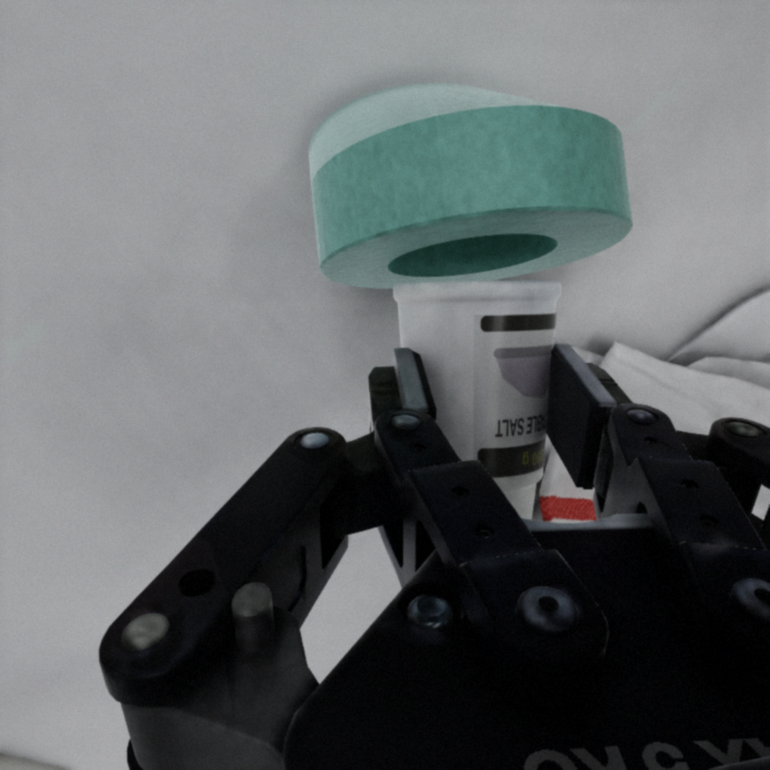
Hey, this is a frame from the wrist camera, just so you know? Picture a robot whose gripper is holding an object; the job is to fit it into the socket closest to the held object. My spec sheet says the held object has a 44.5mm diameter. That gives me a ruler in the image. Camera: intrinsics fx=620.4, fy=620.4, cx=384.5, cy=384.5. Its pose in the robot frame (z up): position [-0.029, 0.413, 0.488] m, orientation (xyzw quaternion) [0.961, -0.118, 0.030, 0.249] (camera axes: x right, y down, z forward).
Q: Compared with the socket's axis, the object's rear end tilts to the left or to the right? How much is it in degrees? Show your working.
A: Leading end at [475, 281]
30 mm back along its center line: [474, 392]
If it were straight, that would be at [488, 392]
The difference has a component of 14.0 px to the left
At about 3.73 px/mm, that's 14.0 / 3.73 = 3.8 mm
Its rear end leans asin(3.8 / 30) = 7° that way, so its leading end points to the right
Answer: 7 degrees left
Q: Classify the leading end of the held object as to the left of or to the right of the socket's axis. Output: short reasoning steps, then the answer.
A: Leading end at [475, 281], socket at [471, 258]
Gap along the axis ≈ 6.4 mm
Pushed straight in, it lands at [473, 257]
Its miss has a component of 2.3 px to the right
Scale that way ≈ 3.78 px/mm
Offset = 2.3 / 3.78 = 0.6 mm
Answer: right
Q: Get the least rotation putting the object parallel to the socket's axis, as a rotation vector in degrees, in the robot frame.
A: [-10, 4, 4]
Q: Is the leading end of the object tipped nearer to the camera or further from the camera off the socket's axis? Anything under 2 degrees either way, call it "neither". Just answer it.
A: nearer
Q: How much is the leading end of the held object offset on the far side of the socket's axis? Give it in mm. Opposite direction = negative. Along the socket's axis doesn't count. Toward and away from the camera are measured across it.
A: +0.2
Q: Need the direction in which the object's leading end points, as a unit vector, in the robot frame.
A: [0.23, 0.91, -0.34]
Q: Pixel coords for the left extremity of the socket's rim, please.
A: [388, 269]
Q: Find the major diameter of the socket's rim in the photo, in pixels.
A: 171
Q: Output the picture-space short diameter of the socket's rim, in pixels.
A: 36
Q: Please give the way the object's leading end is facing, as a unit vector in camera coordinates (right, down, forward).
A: [-0.01, -0.99, -0.15]
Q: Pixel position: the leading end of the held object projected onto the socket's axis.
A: [473, 281]
